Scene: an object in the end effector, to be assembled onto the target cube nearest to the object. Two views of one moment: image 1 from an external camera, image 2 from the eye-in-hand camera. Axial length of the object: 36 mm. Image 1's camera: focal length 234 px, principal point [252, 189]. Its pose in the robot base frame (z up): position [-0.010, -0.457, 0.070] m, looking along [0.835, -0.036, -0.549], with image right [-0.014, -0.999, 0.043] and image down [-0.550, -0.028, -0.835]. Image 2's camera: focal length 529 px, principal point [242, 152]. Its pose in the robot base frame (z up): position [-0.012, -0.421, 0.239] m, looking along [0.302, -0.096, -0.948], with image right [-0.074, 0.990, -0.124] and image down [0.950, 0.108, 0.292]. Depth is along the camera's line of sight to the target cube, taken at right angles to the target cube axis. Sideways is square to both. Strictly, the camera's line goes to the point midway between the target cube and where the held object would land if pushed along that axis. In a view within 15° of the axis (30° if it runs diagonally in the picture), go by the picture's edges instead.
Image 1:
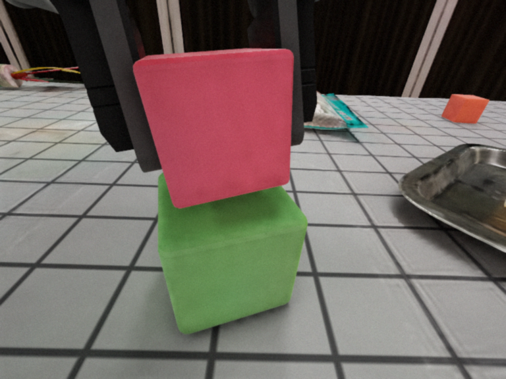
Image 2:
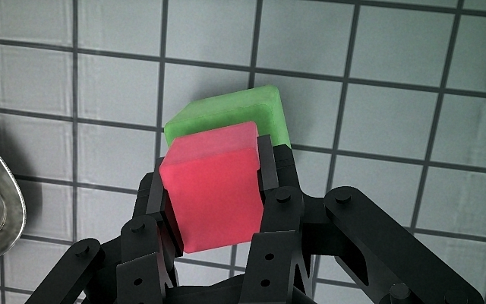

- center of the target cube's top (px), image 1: [224, 191]
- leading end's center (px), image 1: [223, 171]
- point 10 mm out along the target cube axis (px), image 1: [224, 168]
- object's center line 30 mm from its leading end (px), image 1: [210, 78]
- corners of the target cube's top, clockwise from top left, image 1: [159, 170], [261, 158], [309, 218], [159, 247]
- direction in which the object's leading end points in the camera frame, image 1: [0.06, 0.84, 0.54]
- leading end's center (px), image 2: [224, 168]
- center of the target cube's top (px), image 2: [227, 166]
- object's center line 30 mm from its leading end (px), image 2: [219, 196]
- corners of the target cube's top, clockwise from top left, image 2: [162, 127], [268, 105], [290, 205], [189, 222]
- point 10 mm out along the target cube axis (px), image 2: [223, 174]
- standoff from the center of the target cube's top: 10.1 mm
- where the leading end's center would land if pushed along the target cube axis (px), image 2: [227, 160]
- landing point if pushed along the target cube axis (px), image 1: [224, 194]
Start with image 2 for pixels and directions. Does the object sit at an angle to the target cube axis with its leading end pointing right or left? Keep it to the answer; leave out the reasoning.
left
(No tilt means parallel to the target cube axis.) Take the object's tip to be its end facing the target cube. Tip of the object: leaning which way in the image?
Left
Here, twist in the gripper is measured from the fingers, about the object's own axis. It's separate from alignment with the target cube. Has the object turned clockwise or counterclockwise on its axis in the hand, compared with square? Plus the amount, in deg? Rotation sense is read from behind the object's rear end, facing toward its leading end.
0°
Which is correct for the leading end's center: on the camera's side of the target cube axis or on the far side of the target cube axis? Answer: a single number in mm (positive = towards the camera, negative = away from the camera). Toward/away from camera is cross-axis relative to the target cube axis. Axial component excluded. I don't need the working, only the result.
2.5
